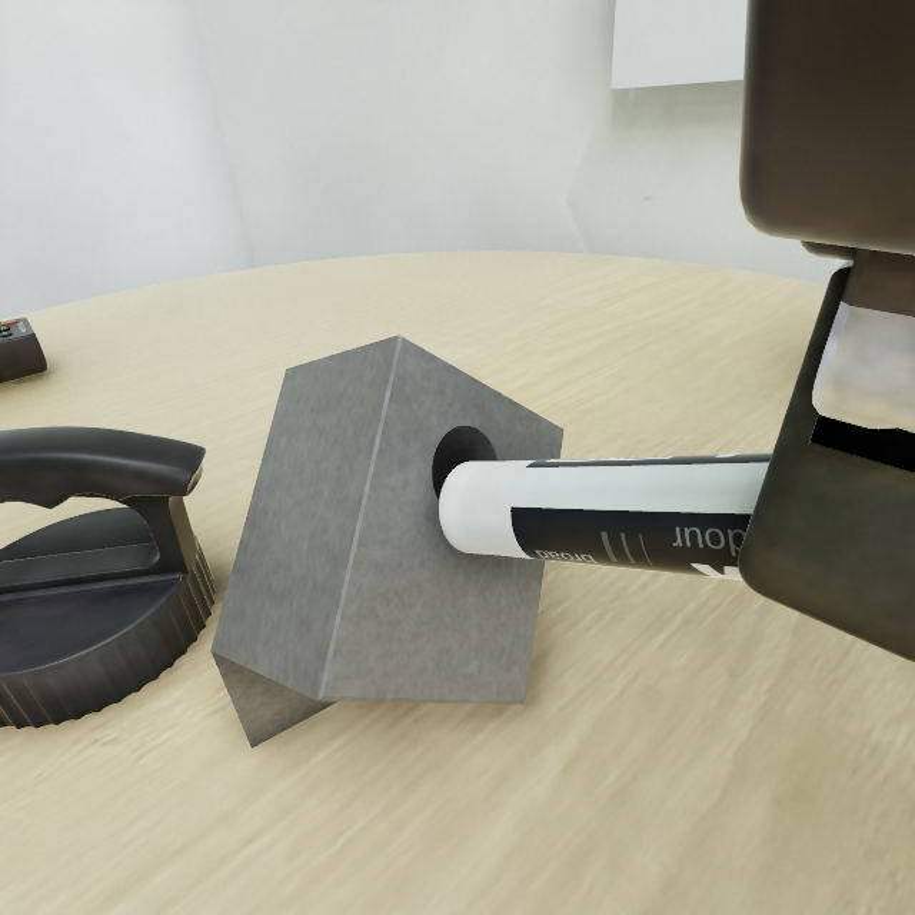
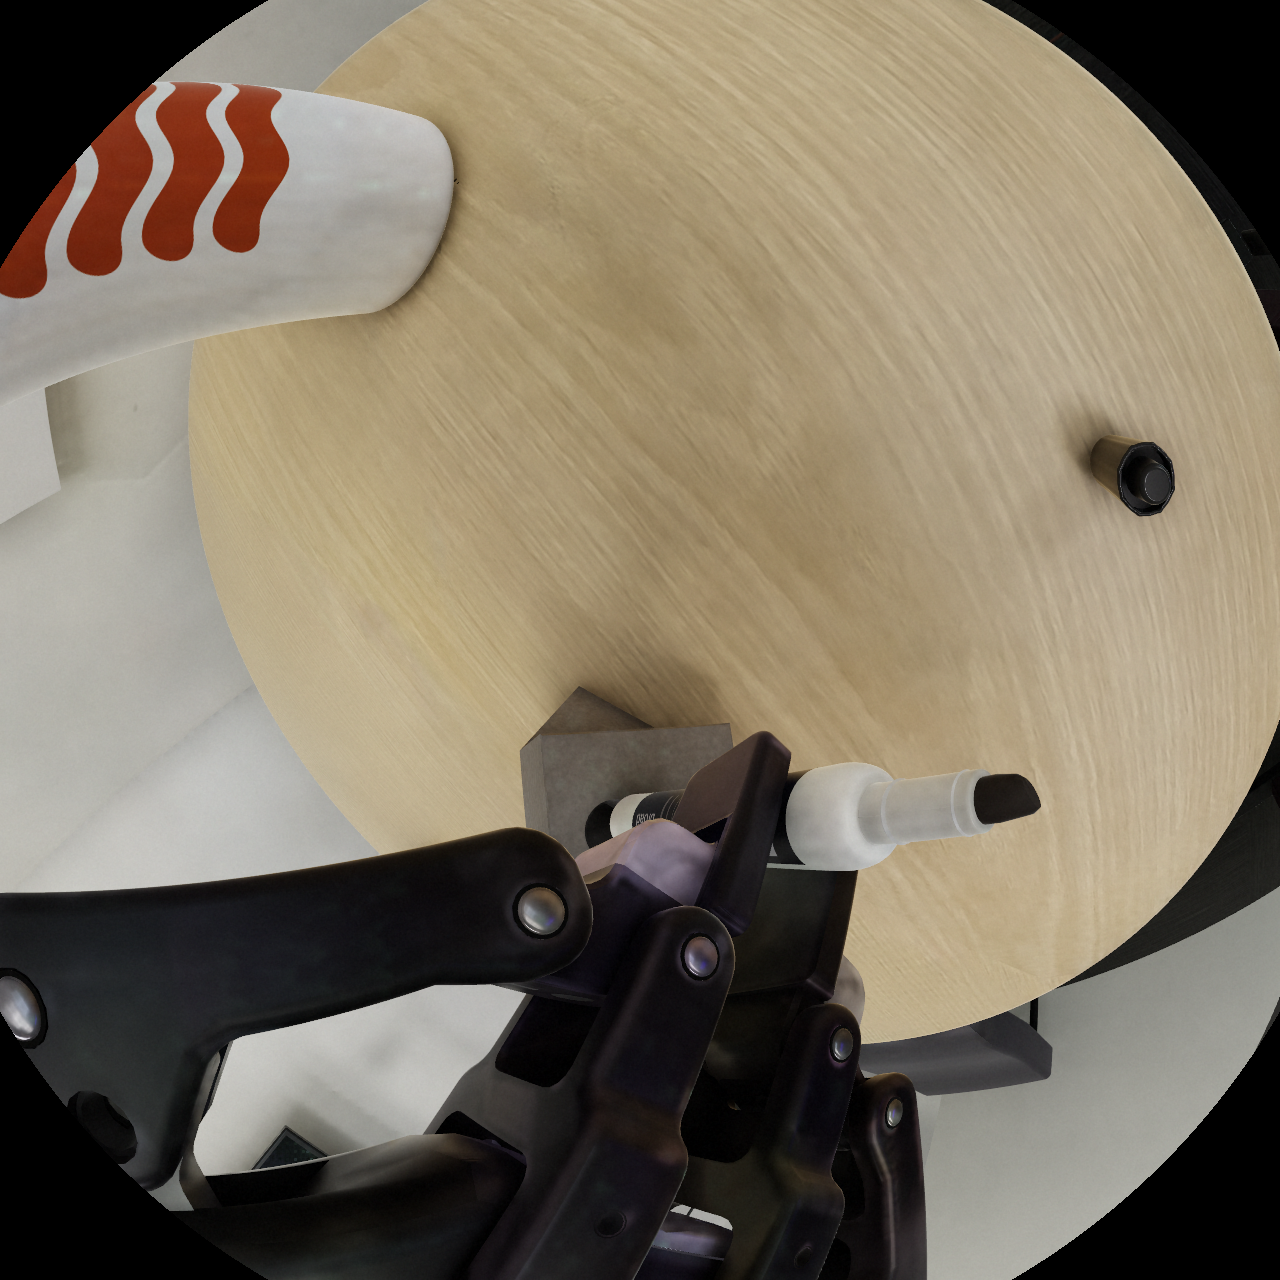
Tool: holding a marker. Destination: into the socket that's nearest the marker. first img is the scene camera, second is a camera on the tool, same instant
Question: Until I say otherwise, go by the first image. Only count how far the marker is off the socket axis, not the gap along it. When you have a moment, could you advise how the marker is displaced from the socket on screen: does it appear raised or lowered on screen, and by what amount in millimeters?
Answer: Lowered, 6.8 mm
